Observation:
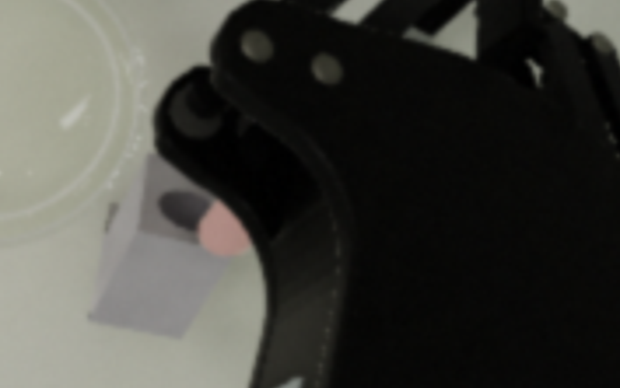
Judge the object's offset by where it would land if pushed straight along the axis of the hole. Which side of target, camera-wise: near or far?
Near.

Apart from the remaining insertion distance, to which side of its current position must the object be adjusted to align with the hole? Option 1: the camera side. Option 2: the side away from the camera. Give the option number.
2

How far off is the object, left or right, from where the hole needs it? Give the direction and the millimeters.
10 mm right

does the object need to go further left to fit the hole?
yes

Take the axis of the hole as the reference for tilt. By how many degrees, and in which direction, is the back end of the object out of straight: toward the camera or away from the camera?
2°, toward the camera

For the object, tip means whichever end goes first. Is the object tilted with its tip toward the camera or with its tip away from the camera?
It's tilted 2° with its tip away from the camera.

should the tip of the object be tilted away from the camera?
no

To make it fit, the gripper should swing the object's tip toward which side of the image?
Right
